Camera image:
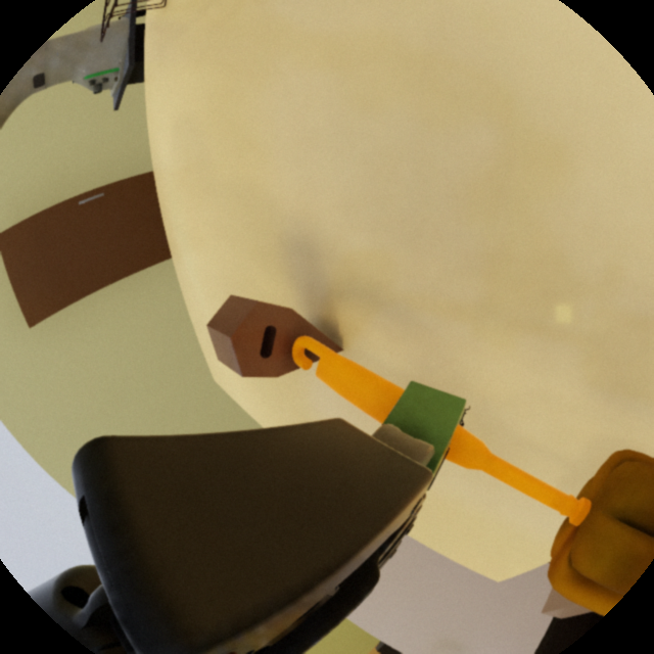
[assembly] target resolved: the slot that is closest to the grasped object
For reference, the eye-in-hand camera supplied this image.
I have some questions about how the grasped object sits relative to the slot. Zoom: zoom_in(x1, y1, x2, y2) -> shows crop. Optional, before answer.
zoom_in(200, 300, 370, 470)
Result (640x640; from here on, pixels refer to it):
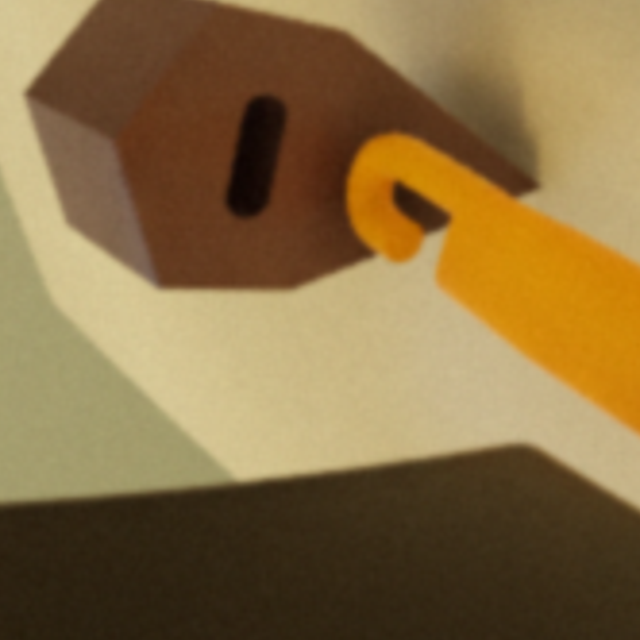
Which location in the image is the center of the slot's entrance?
[256, 156]
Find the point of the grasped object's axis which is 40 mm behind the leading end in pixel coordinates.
[547, 289]
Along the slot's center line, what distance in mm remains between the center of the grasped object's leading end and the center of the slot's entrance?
2.9 mm
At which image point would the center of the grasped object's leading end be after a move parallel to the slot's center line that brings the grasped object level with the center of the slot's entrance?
[347, 164]
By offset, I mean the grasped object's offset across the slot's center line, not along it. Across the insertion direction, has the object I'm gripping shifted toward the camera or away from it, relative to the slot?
It has shifted away from the camera.
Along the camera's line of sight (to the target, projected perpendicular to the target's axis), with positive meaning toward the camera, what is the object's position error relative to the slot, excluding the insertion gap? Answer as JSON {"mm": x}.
{"mm": -16.2}
